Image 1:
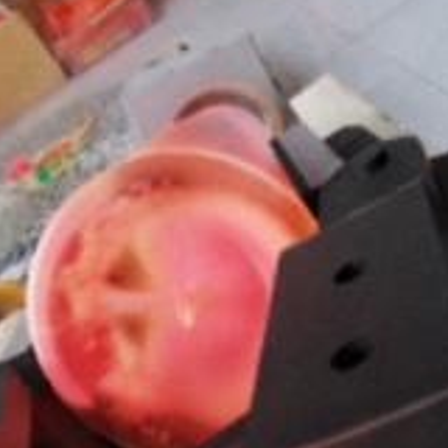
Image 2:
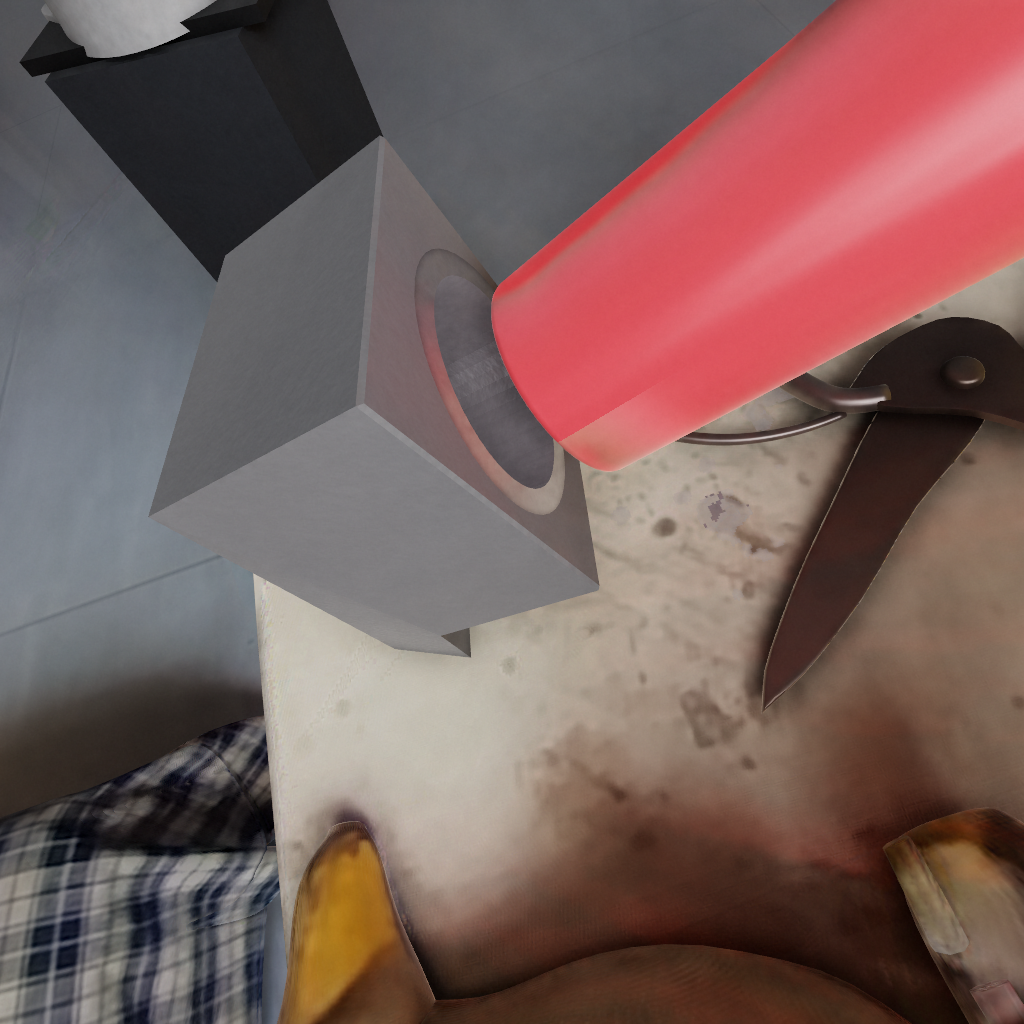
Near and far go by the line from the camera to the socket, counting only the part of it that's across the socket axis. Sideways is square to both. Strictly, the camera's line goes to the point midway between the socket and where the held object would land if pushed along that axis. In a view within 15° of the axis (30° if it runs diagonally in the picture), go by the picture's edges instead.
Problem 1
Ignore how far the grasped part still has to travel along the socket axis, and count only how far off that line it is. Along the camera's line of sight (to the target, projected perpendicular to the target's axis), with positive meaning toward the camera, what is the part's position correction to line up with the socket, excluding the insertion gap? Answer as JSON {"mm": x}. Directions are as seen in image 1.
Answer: {"mm": 4}
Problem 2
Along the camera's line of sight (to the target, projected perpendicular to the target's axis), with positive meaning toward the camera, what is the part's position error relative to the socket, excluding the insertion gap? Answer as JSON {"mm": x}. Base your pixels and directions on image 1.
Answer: {"mm": -4}
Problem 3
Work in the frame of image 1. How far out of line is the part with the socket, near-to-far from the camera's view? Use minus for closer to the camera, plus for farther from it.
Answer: +4 mm
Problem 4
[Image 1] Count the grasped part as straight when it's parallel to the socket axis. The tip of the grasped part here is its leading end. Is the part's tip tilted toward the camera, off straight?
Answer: No.
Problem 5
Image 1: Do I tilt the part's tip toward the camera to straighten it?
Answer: Yes.
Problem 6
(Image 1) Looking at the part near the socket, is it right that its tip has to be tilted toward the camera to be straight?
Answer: Yes
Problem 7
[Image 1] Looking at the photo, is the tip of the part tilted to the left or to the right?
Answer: To the right.
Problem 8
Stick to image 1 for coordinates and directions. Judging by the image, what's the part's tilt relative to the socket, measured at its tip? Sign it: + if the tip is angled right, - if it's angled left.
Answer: 2°
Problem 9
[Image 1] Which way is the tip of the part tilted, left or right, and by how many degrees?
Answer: Right, 2 degrees
